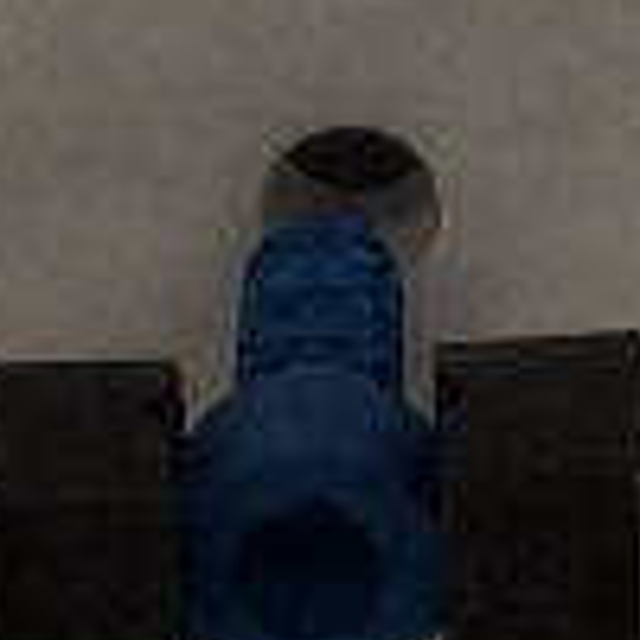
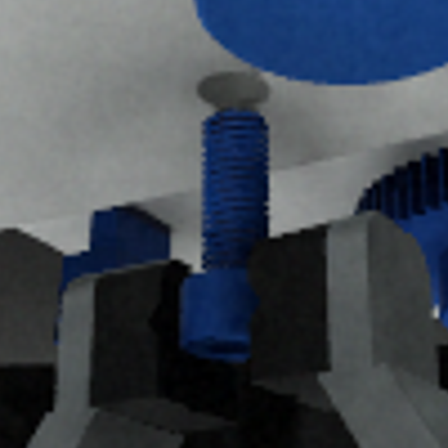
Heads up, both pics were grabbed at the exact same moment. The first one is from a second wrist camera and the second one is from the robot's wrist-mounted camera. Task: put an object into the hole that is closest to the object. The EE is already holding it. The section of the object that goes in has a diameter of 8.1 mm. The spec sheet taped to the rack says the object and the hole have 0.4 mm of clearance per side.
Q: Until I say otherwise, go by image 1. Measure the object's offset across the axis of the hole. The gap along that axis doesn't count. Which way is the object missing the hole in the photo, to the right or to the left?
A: It's missing it to the left.
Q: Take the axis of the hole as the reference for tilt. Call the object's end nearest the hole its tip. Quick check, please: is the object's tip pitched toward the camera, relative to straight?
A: Yes
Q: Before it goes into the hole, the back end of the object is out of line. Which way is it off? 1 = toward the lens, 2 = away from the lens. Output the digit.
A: 2
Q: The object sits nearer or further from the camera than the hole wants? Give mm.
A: Further, 3.2 mm.
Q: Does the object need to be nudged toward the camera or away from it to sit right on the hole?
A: Toward it
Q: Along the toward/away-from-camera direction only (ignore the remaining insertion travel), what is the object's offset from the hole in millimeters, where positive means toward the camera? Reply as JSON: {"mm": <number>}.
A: {"mm": -3.2}
